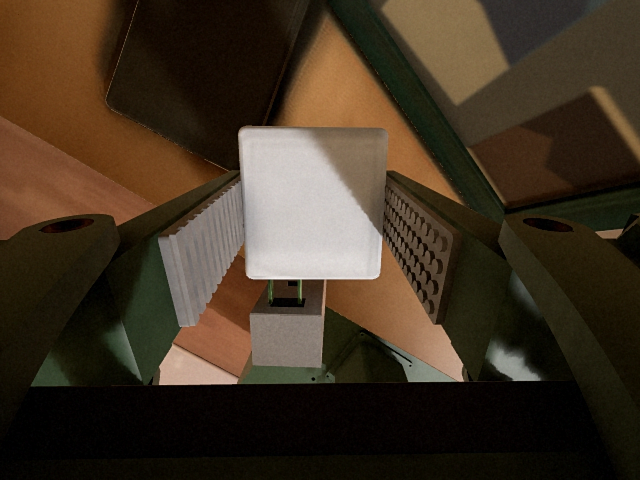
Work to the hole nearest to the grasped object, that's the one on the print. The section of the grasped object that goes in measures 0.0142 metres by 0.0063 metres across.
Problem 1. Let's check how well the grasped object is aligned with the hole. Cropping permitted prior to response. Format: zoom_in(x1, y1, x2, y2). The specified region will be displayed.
zoom_in(170, 180, 360, 370)
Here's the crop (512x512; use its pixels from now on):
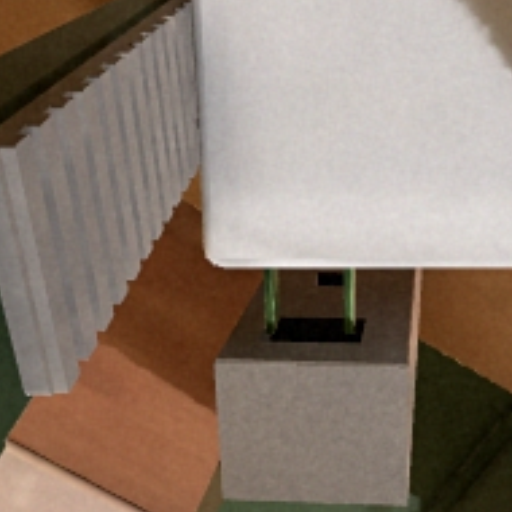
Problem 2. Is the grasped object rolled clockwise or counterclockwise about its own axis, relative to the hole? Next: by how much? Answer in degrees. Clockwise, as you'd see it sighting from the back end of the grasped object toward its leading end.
counterclockwise, 4 deg
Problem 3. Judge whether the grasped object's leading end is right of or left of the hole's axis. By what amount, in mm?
left, 0.3 mm
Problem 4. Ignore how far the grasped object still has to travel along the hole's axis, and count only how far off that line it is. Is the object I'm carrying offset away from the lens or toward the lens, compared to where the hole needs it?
It's offset toward the lens.
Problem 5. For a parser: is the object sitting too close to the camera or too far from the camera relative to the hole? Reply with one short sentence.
It is too close to the camera.
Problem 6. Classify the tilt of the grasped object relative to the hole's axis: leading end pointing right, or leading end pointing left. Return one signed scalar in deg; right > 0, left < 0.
0
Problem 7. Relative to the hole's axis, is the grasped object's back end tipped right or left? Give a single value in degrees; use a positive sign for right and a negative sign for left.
0
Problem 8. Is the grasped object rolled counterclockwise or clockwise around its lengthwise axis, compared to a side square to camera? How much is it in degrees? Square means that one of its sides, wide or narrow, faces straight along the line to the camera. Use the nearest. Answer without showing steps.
clockwise, 6 deg
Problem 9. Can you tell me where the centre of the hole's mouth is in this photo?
(313, 329)
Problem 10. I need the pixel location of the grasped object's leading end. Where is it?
(311, 326)
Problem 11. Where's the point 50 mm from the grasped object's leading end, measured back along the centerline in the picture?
(304, 19)
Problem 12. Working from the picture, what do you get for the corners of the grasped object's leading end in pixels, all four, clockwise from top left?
(271, 318), (355, 318), (353, 334), (265, 335)
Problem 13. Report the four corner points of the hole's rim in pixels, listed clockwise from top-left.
(269, 316), (365, 318), (360, 343), (257, 341)
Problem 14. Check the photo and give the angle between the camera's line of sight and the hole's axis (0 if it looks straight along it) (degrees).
64 deg
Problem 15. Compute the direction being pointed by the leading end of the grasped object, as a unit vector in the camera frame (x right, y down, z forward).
[-0.01, 0.97, 0.23]
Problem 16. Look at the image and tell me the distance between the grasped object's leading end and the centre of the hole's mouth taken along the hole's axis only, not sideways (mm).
1.9 mm
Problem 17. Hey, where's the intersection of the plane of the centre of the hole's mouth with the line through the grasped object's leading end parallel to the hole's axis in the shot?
(311, 336)
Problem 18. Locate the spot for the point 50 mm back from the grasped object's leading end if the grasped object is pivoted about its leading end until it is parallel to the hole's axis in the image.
(302, 19)
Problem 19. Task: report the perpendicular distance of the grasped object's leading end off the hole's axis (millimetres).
2.6 mm
